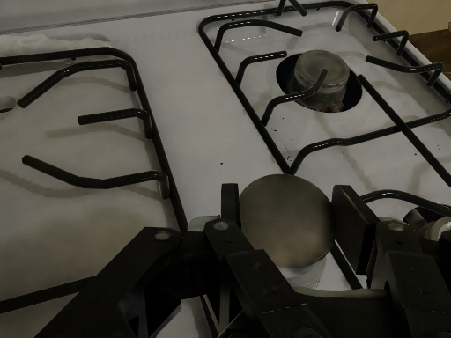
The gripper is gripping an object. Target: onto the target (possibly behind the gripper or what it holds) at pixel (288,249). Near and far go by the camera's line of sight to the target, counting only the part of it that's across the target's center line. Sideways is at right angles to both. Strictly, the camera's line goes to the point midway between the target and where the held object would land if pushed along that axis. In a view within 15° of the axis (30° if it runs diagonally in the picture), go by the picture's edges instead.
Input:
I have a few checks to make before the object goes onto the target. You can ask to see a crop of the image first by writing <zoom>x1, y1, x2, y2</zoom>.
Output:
<zoom>170, 138, 370, 338</zoom>
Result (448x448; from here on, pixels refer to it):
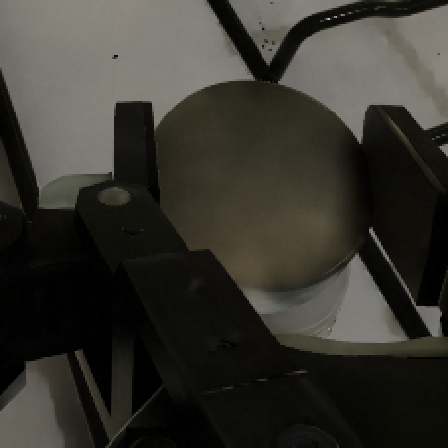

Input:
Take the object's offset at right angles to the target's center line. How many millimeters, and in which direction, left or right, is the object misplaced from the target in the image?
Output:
7.3 mm, left

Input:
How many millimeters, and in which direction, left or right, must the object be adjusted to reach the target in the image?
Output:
7.3 mm, right

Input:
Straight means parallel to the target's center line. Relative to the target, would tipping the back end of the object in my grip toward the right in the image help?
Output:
Yes

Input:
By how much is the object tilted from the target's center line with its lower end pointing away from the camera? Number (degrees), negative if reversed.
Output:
5

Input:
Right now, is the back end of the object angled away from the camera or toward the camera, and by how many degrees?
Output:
Toward the camera, 5 degrees

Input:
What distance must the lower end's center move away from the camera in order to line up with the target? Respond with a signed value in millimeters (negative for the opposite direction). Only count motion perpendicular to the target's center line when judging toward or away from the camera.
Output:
-0.1

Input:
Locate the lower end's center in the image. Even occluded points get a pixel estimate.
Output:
(247, 205)

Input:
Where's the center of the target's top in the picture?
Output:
(264, 248)

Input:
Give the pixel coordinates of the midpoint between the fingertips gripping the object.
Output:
(252, 143)

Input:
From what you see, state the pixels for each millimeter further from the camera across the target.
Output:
4.1

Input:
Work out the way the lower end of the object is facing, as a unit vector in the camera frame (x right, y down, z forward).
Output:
[-0.05, 0.54, 0.84]

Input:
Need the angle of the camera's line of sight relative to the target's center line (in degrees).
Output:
29°

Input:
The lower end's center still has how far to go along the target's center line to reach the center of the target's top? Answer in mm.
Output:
11.7 mm

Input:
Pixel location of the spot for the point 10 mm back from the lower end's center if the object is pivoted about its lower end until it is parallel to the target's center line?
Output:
(260, 182)

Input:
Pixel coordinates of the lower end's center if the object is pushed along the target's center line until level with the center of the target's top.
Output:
(234, 230)
